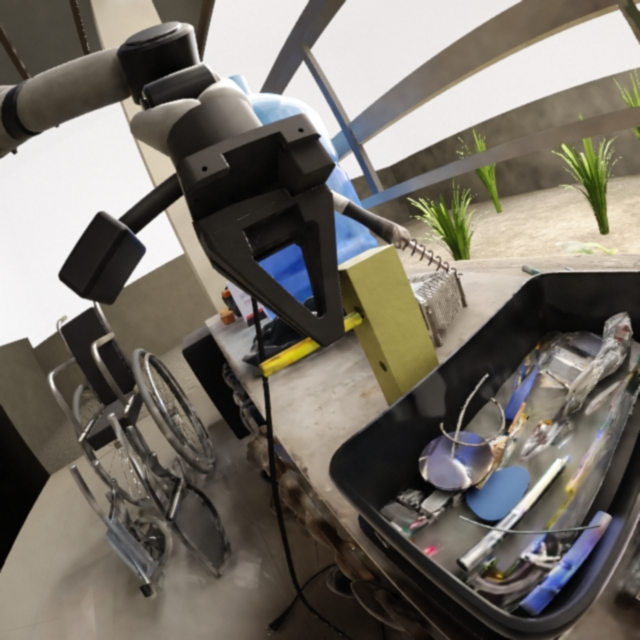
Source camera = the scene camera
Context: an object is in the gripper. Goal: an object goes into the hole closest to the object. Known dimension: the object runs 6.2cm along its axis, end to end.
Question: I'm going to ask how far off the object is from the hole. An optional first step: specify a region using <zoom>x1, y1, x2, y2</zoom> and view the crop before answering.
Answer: <zoom>320, 250, 420, 350</zoom>
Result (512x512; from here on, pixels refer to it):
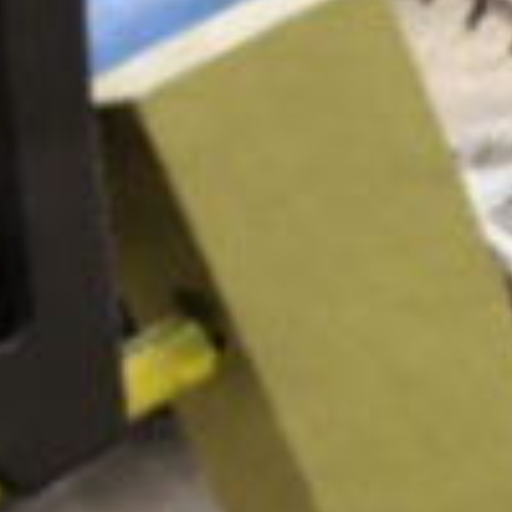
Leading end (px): [198, 340]
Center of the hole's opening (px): [200, 319]
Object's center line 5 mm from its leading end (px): [161, 361]
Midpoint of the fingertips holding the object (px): [63, 469]
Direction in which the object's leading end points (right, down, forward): [0.85, -0.47, 0.25]
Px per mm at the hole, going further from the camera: 3.3
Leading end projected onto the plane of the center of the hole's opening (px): [213, 331]
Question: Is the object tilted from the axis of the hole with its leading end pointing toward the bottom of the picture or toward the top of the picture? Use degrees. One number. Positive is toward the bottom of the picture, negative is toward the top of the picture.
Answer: 1.2
